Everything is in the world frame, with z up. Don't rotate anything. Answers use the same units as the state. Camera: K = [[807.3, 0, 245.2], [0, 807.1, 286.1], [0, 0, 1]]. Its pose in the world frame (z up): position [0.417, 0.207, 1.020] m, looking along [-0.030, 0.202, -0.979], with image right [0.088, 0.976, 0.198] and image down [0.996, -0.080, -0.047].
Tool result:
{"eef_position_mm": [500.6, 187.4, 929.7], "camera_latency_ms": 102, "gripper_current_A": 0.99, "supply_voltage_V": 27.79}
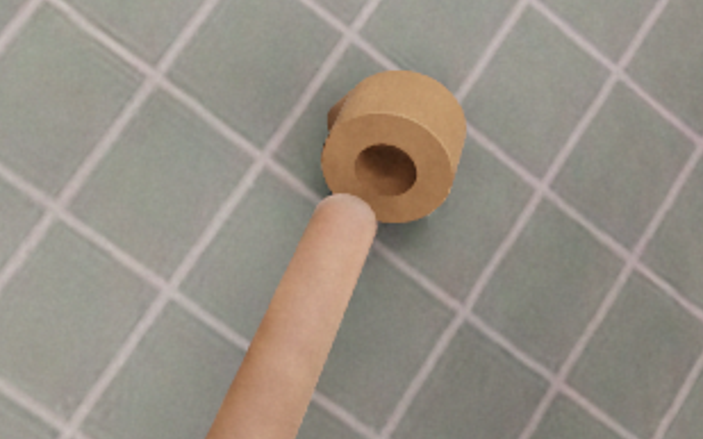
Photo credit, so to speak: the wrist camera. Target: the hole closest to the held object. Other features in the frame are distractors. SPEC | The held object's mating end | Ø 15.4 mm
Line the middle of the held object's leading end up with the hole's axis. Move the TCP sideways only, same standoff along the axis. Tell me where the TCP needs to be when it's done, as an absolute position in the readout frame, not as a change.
[502.9, 191.2, 930.5]
